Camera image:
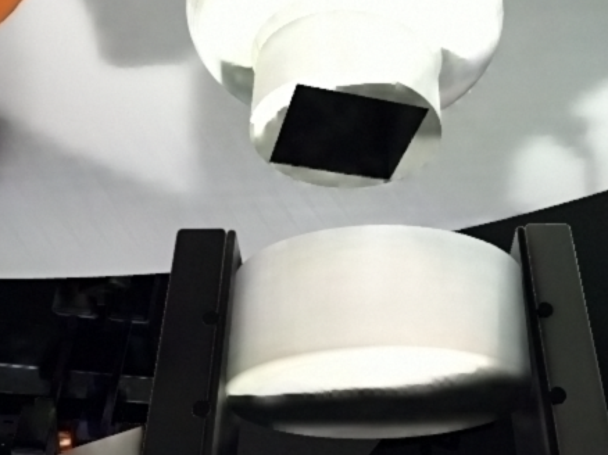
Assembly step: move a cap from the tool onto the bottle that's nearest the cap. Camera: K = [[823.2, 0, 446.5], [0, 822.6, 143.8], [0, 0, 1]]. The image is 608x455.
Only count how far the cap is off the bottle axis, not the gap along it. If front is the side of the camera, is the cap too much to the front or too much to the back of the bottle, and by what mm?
Too much to the front, 4 mm.
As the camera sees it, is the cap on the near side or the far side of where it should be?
the near side
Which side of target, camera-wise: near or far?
Near.
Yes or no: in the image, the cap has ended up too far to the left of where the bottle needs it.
No
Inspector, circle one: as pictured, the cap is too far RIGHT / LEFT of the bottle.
Right
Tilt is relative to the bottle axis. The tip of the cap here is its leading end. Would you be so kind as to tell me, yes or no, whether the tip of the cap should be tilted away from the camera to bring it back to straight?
Yes
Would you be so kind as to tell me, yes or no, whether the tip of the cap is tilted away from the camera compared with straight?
No
